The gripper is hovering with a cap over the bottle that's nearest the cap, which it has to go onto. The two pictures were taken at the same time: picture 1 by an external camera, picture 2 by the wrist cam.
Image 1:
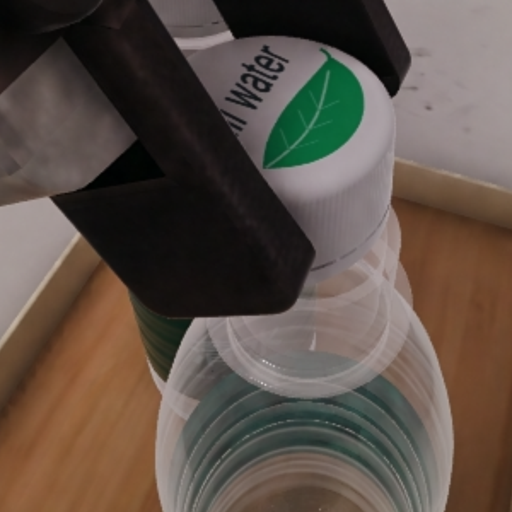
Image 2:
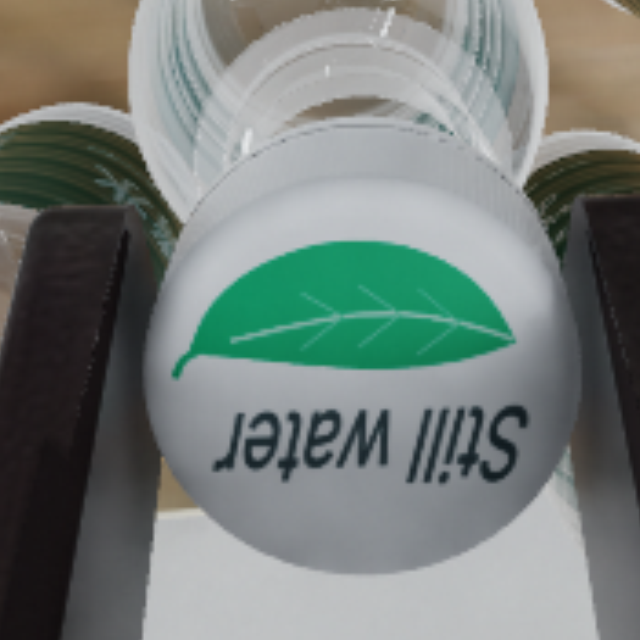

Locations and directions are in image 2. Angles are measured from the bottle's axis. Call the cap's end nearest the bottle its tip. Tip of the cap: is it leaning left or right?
Right.
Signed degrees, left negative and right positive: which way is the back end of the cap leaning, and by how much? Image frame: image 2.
-3.8°
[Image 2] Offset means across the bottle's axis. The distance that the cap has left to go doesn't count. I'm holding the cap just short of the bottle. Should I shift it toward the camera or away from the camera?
I should shift it toward the camera.
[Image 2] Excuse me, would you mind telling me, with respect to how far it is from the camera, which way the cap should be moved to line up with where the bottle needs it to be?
Nearer the camera
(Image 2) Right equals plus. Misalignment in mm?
-1 mm
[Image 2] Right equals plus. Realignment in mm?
1 mm
